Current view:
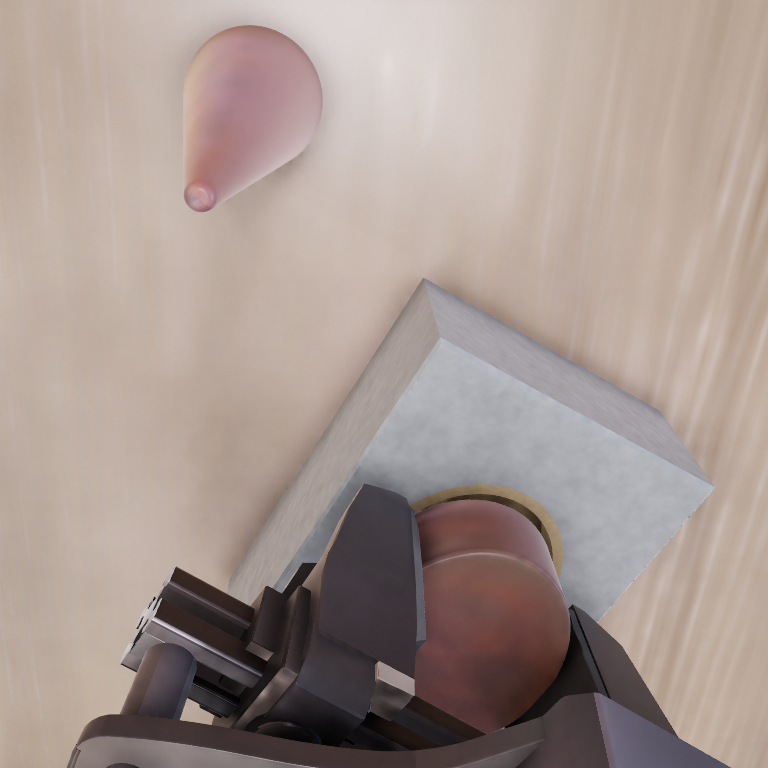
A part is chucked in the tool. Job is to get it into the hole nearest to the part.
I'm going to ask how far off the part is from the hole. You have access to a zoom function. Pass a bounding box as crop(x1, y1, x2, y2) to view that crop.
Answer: crop(240, 280, 650, 690)
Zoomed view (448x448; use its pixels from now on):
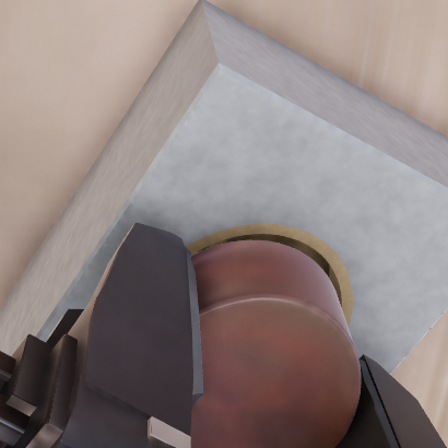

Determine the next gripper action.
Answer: Tilt the part's tail end 5° away from the camera, pivoting on its leading end. Move the part 1 mm right and 7 mm away from the camera. Then push it straight in.
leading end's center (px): [231, 341]
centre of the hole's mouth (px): [237, 328]
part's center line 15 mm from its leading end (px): [238, 398]
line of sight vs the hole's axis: 39°
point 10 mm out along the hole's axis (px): [244, 365]
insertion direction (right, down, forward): [-0.05, -0.44, 0.90]
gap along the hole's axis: 12 mm
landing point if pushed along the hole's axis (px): [223, 299]
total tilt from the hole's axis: 6°
